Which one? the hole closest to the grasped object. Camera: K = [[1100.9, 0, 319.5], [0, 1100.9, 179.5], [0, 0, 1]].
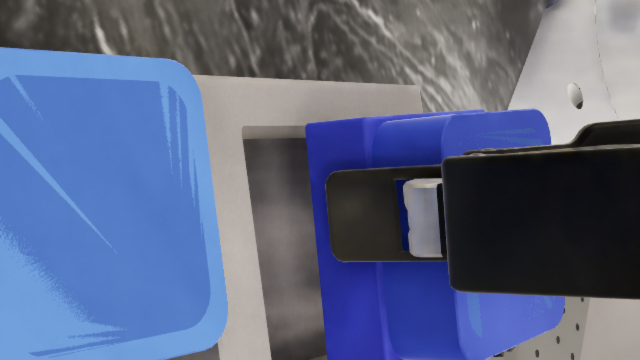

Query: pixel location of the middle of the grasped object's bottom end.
(384, 232)
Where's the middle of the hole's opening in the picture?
(335, 243)
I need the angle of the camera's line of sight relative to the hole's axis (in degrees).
53.2
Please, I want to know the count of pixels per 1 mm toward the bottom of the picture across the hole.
3.7
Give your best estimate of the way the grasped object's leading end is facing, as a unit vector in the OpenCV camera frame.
[-0.80, 0.06, 0.60]
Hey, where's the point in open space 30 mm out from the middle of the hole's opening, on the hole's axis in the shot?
(429, 231)
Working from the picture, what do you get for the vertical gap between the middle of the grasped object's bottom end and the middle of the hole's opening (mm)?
7.3
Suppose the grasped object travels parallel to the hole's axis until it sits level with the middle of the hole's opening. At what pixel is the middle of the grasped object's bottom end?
(362, 235)
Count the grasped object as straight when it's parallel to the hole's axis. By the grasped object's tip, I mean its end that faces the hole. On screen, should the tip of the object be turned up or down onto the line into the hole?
down
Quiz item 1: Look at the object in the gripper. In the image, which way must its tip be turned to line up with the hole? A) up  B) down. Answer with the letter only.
B
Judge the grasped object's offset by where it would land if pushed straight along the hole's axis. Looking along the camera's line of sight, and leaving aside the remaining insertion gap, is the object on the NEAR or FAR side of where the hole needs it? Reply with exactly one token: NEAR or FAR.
FAR
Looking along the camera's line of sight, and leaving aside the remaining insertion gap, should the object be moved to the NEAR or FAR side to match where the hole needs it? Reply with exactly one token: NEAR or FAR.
NEAR
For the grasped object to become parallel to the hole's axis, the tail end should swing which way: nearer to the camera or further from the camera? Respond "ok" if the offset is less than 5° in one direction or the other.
ok
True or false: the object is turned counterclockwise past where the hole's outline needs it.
True
